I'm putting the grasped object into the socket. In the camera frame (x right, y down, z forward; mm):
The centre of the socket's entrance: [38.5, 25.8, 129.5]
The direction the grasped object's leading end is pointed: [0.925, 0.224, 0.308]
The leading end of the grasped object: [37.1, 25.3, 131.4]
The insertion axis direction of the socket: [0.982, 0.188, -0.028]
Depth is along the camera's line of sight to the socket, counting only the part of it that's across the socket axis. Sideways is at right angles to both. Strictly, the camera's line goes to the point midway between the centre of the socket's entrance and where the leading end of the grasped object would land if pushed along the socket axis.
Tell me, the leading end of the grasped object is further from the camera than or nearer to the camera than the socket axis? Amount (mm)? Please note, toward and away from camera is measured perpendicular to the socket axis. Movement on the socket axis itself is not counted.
1.9 mm further
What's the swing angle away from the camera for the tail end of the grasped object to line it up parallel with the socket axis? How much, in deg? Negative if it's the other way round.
20
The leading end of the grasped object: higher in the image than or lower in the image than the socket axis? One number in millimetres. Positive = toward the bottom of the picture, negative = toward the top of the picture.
-0.5
